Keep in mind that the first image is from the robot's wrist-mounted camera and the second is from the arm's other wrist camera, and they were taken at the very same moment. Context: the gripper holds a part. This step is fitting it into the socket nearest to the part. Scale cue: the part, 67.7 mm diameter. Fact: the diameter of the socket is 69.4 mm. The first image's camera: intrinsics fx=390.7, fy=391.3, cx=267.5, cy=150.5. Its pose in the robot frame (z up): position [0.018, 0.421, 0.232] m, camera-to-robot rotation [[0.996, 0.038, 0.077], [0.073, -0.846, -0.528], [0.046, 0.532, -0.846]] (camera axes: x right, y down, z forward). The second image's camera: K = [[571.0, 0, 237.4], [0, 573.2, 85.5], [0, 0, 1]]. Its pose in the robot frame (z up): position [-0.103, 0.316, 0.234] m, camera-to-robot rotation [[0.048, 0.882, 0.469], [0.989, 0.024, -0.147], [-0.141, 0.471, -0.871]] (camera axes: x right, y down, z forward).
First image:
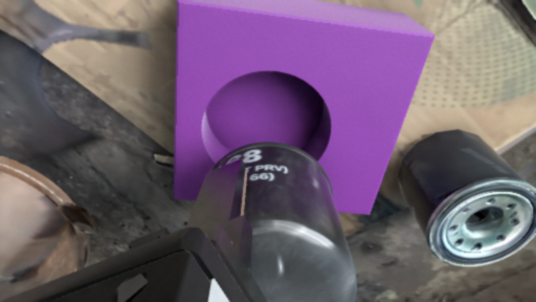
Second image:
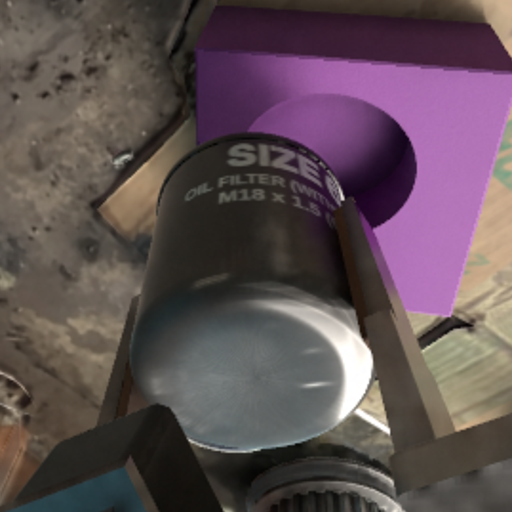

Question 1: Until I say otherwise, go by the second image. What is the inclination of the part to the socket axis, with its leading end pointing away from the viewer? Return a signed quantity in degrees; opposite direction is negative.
3

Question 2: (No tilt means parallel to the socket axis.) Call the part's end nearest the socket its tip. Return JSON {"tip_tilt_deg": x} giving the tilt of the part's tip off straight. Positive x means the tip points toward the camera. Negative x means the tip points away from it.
{"tip_tilt_deg": -3}

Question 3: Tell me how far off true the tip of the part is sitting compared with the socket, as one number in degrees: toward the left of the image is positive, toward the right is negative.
8°

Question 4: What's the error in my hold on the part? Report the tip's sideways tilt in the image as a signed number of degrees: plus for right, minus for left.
-8°

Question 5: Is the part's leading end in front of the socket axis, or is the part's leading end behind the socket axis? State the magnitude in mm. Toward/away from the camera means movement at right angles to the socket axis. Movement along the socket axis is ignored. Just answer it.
3.3 mm behind

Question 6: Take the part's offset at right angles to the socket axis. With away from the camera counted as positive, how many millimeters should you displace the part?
-3.3 mm

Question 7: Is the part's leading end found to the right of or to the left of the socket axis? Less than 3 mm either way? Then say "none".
left

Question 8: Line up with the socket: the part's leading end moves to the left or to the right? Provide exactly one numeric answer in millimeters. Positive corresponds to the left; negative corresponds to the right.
-26.4
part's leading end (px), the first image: (267, 200)
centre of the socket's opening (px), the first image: (266, 132)
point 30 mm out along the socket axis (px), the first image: (269, 164)
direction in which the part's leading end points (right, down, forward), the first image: [-0.01, -0.41, 0.91]
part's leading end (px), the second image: (250, 210)
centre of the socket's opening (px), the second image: (325, 170)
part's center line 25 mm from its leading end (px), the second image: (251, 258)
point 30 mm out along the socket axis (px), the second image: (324, 222)
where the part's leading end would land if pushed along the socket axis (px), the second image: (258, 170)
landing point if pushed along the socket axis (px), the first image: (265, 173)

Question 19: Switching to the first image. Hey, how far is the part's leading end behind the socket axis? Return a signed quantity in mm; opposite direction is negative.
26.5

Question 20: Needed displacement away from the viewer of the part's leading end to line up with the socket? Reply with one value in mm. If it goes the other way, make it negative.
-26.5

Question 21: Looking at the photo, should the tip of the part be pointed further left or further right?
It should be pointed further left.

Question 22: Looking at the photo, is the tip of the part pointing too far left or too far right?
It's pointing too far right.
